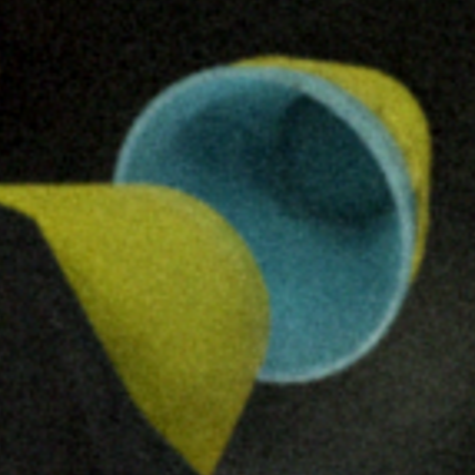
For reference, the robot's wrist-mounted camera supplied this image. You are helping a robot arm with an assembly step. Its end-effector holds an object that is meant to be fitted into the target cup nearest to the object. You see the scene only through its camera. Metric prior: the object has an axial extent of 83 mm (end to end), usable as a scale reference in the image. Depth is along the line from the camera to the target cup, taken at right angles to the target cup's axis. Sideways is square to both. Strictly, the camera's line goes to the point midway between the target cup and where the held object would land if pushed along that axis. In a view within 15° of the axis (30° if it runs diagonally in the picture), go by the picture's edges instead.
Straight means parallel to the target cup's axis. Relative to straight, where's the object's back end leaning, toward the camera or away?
It's leaning toward the camera.

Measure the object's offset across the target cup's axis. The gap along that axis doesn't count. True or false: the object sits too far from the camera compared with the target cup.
True

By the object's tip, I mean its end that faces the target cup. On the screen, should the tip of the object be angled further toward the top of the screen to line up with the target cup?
Yes
